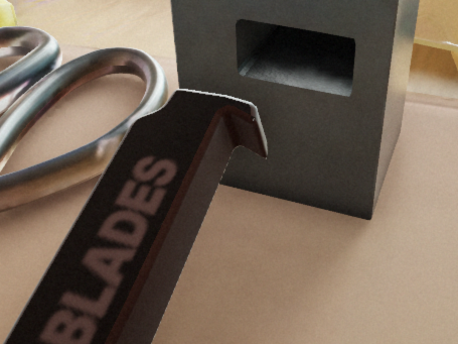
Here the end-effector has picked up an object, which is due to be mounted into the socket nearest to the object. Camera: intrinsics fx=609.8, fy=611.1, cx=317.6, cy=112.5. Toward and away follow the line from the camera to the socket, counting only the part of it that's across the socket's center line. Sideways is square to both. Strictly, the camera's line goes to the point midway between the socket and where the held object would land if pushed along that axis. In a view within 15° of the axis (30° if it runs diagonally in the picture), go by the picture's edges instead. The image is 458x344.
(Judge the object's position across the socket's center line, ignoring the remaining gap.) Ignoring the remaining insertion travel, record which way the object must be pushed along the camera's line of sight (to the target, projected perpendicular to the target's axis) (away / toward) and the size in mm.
Toward, 6 mm
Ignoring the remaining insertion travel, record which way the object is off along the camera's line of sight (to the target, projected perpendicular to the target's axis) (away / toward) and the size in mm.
Away, 6 mm
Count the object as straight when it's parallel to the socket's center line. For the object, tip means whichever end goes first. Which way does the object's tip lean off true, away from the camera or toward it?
Toward
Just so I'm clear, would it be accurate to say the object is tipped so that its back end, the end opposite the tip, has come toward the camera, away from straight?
No
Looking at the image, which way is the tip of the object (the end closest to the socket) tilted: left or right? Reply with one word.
left
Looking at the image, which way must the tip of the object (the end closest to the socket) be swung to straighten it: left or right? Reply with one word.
right
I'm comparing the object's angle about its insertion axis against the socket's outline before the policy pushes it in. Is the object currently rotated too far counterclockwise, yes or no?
Yes.
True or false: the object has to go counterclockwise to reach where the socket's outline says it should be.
False.
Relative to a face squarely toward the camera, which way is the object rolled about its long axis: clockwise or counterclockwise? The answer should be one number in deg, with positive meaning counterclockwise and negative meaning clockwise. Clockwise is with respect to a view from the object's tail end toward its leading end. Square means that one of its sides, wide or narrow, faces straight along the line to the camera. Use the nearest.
+32
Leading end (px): [214, 108]
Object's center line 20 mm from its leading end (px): [178, 183]
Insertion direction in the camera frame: [0.29, -0.53, 0.80]
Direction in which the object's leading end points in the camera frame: [0.24, -0.72, 0.65]
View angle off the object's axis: 53°
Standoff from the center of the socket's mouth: 24 mm
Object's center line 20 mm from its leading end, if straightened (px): [169, 164]
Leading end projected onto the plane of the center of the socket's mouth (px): [256, 56]
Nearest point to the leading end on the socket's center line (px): [257, 110]
